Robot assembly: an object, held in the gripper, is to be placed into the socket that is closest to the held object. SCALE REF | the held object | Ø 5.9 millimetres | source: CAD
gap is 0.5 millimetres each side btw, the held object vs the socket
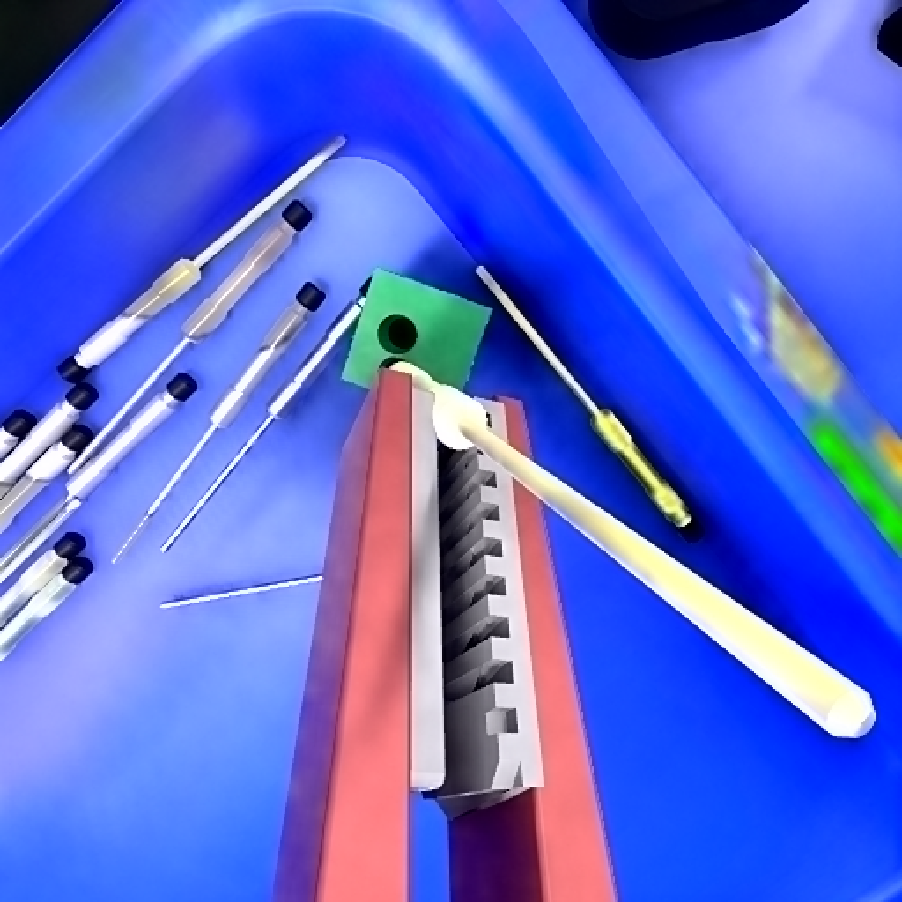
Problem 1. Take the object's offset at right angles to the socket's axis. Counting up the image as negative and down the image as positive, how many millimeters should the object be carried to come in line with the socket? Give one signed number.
-6.7 mm

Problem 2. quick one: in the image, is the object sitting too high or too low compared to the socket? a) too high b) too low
b

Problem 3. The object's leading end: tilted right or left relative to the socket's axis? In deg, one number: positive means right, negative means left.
-13

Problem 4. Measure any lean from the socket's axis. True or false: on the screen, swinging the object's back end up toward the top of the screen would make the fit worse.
False

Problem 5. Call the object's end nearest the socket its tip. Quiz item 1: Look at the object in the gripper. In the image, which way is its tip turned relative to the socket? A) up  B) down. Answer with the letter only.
A

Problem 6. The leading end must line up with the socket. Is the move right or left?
Right

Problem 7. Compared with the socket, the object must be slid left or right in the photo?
Right
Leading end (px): [393, 372]
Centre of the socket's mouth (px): [397, 334]
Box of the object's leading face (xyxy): [376, 356, 409, 388]
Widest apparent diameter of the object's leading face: 33 px
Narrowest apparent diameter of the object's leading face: 32 px
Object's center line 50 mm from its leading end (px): [487, 442]
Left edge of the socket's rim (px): [377, 334]
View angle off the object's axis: 13°
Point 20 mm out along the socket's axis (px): [390, 335]
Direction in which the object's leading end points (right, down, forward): [-0.28, -0.26, 0.92]

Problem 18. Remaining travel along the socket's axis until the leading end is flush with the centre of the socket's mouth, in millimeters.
Can't tell exactly from nearly end-on: about 0 to 5 mm. A side view would settle it.
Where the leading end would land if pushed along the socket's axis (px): [393, 372]
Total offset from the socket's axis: 6.7 mm
